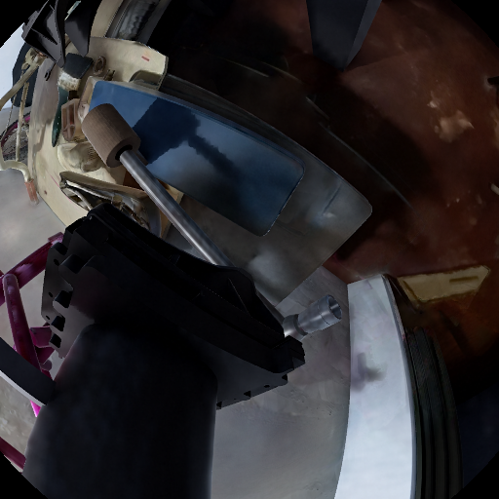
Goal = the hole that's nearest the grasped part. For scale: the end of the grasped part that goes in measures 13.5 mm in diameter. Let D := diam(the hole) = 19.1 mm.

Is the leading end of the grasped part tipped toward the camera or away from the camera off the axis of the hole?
away
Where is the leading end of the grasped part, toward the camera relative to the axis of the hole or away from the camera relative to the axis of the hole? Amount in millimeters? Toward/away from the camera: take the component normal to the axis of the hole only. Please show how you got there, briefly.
Leading end at (125, 155), hole at (123, 152)
Gap along the axis ≈ 4.7 mm
Pushed straight in, it lands at (122, 151)
Its miss has a component of 1.4 px toward the camera
Scale that way ≈ 0.5 px/mm
Offset = 1.4 / 0.5 = 2.8 mm
So: toward, 2.8 mm
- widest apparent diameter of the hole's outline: 22 px
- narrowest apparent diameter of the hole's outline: 10 px
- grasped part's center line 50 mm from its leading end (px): (156, 192)
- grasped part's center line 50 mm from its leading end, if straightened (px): (158, 195)
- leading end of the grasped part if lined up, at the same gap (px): (126, 156)
